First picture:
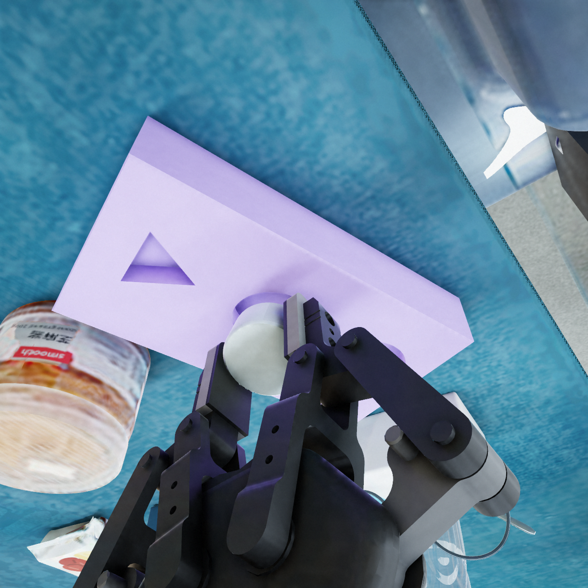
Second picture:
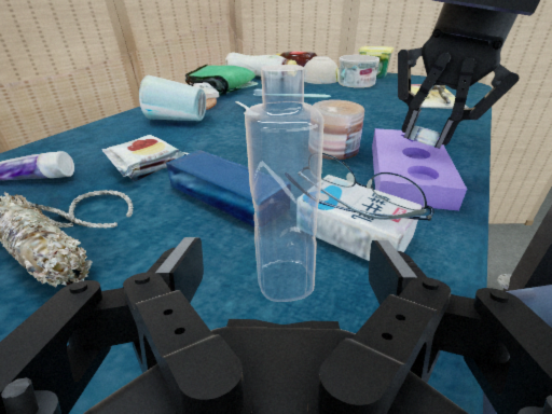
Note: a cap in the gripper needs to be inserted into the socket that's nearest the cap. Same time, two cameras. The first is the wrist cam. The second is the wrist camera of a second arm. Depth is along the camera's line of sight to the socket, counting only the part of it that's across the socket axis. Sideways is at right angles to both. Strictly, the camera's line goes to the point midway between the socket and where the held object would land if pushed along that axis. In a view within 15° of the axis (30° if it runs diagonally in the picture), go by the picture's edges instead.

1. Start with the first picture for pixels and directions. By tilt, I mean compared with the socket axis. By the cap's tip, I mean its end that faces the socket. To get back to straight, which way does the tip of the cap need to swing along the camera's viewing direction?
Toward the camera
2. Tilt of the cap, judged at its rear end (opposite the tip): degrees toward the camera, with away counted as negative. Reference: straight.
21.3°
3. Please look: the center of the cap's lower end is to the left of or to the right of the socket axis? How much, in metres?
0.000 m
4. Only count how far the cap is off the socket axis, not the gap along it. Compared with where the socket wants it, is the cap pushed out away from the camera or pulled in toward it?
Pulled in
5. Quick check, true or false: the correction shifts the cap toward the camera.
False
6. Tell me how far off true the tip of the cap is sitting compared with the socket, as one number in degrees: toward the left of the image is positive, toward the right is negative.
-8.7°
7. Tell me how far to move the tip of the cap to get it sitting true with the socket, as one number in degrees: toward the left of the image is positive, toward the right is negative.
8.7°
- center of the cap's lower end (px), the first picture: (272, 339)
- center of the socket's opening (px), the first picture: (272, 321)
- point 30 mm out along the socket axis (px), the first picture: (270, 374)
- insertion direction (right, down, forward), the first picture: [0.00, -0.69, 0.72]
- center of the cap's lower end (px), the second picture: (421, 142)
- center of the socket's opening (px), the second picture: (416, 153)
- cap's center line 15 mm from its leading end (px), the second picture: (426, 131)
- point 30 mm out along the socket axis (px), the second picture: (421, 131)
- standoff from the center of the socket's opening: 0.014 m
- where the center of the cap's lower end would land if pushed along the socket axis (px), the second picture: (418, 152)
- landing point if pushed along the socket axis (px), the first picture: (273, 314)
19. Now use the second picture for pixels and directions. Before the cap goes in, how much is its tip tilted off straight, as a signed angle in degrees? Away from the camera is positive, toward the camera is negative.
-21.3°
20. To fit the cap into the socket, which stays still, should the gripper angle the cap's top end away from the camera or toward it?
Angle the top end 21.3 degrees toward the camera.
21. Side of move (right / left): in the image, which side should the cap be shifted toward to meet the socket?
Left
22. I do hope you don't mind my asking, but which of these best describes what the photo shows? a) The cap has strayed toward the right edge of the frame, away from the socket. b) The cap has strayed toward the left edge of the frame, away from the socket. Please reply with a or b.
a
